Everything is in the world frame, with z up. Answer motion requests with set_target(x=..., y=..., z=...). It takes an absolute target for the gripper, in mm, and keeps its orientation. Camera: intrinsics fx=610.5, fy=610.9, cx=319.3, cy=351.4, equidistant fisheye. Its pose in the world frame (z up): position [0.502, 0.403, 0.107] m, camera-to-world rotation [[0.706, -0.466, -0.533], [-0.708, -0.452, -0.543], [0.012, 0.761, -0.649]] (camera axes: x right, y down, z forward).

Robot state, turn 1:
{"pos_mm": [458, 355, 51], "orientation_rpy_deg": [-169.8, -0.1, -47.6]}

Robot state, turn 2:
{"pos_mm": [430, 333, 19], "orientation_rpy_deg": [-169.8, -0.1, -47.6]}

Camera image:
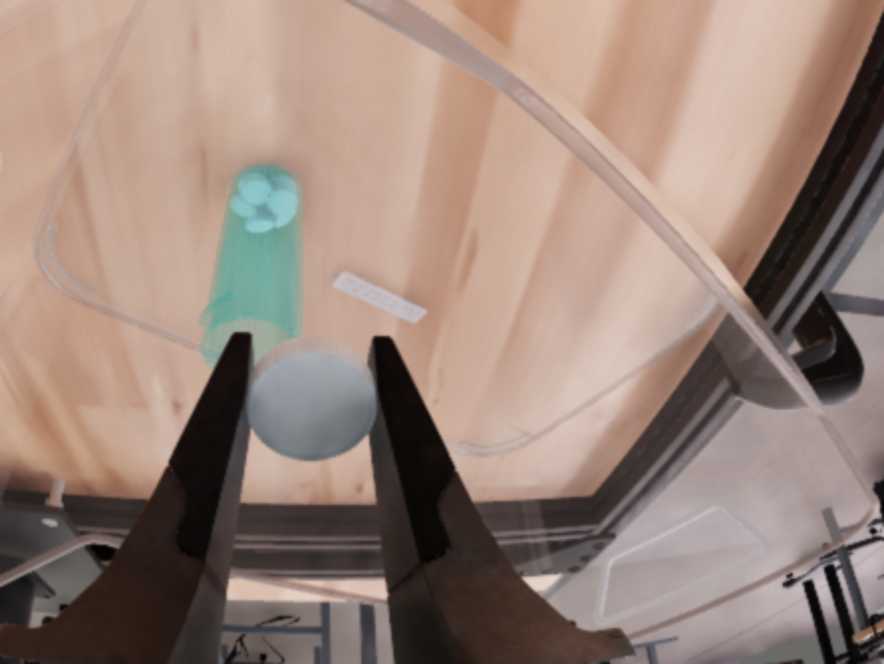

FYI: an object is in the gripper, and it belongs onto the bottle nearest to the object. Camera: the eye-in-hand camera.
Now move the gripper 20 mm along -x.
set_target(x=410, y=333, z=19)

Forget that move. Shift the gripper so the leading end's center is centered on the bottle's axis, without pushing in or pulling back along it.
set_target(x=421, y=342, z=19)

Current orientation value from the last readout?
[-169.8, -0.1, -47.6]

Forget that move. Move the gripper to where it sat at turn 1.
set_target(x=458, y=355, z=51)
